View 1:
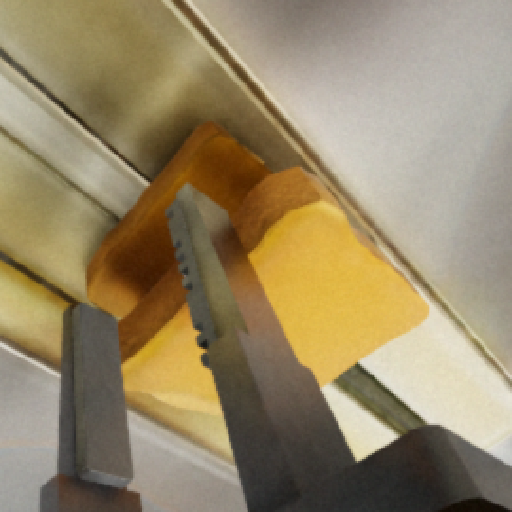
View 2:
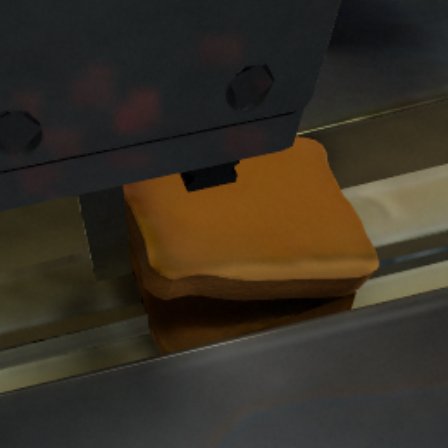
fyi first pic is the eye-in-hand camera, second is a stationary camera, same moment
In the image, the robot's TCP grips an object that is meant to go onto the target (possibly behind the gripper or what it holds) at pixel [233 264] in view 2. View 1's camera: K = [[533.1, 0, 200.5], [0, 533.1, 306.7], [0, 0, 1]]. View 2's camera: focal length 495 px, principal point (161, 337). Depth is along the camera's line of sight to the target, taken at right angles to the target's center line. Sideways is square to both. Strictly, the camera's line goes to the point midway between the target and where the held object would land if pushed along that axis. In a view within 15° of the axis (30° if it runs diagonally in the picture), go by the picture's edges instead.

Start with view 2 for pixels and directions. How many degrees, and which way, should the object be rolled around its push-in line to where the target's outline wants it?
5.1° counterclockwise.

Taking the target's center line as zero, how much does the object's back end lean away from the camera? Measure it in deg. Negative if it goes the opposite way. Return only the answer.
-0.5

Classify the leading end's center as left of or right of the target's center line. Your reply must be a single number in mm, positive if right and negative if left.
0

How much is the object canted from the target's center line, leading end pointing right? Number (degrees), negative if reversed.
-19.1

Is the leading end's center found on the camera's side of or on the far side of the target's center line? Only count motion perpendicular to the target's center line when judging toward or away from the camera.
far side

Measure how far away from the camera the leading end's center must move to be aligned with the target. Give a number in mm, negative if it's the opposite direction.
-4

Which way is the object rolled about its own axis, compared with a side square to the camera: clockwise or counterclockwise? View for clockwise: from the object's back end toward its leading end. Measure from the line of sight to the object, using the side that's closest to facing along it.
counterclockwise
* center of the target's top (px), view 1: (237, 281)
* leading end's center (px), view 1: (264, 310)
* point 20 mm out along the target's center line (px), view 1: (254, 316)
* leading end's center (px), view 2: (232, 223)
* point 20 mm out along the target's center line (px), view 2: (233, 229)
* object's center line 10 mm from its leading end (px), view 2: (241, 204)
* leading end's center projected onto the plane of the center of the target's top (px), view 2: (233, 258)
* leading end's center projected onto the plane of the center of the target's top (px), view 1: (246, 275)
